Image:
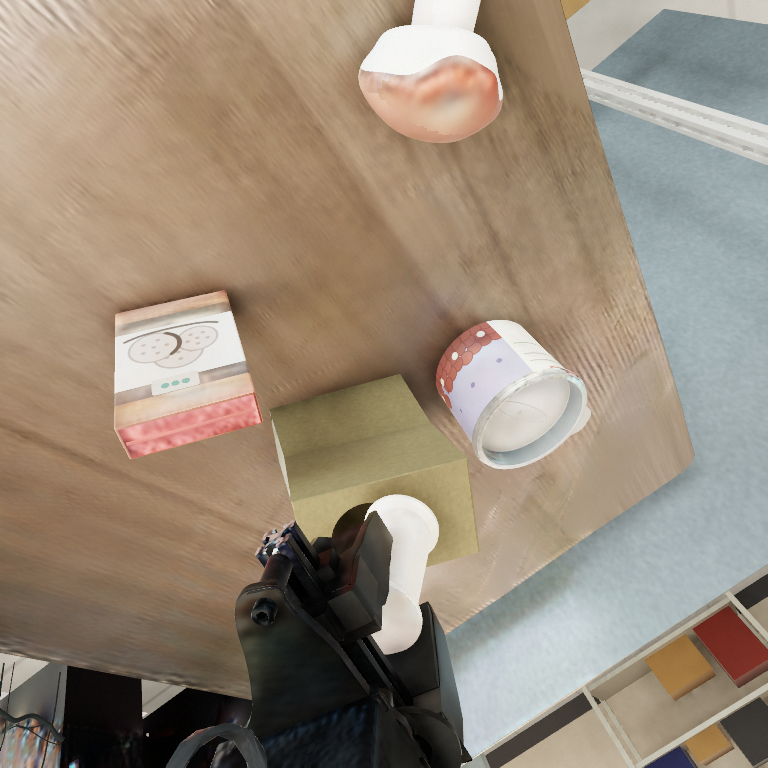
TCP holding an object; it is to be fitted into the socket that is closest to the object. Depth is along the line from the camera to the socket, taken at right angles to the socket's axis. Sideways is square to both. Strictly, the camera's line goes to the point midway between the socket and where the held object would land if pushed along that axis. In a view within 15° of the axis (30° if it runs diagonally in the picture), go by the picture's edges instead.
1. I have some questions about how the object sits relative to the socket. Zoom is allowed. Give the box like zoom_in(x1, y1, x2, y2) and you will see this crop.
zoom_in(330, 380, 530, 580)
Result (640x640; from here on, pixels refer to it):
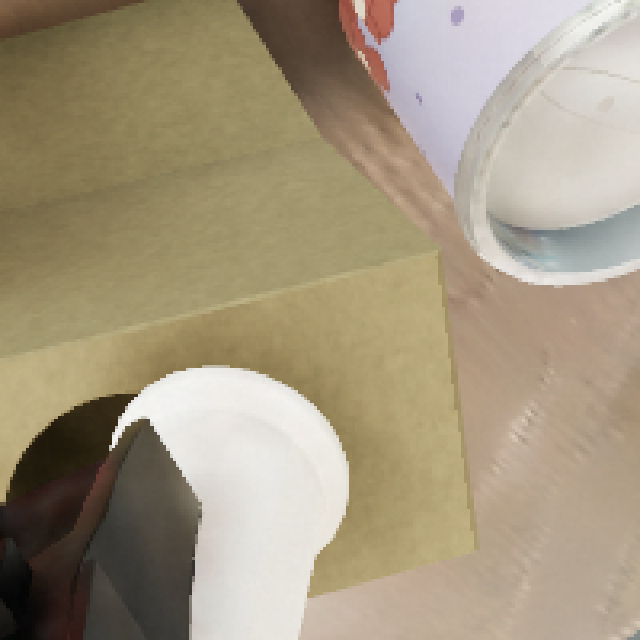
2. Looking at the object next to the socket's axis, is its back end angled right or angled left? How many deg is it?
Left, 26°
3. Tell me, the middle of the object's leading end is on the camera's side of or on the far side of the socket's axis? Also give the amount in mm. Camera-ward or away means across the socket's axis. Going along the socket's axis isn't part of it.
Camera's side, 4 mm
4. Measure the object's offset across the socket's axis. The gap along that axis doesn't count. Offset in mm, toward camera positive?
4 mm
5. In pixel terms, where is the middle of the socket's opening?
(121, 501)
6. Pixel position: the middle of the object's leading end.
(229, 469)
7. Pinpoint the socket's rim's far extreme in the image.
(166, 592)
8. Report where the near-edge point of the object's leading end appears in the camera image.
(184, 368)
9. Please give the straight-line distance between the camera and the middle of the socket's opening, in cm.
24.1 cm
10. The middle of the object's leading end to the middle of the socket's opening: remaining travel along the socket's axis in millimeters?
12 mm
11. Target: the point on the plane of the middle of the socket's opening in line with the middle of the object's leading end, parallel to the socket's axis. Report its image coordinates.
(206, 428)
